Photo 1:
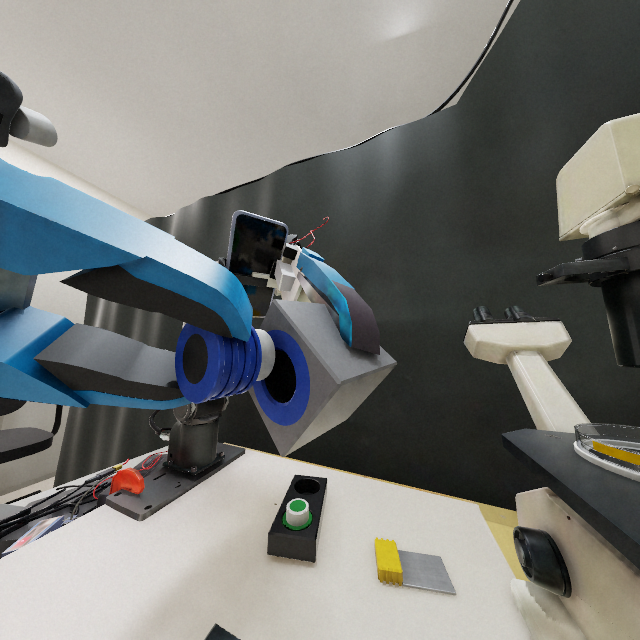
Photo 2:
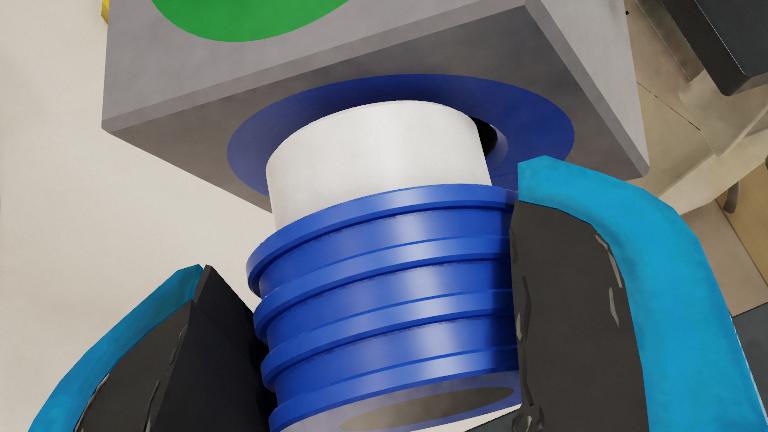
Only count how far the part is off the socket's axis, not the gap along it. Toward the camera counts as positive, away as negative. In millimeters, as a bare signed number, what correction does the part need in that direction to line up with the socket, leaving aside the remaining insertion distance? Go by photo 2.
-16.5
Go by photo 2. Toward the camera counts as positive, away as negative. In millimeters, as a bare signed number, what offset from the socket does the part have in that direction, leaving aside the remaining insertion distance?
16.5
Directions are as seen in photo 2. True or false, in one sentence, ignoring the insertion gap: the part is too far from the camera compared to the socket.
False, it is not too far from the camera.
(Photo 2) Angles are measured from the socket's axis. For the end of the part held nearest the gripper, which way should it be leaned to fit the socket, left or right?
left
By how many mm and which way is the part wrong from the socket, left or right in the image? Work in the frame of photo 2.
4.5 mm left
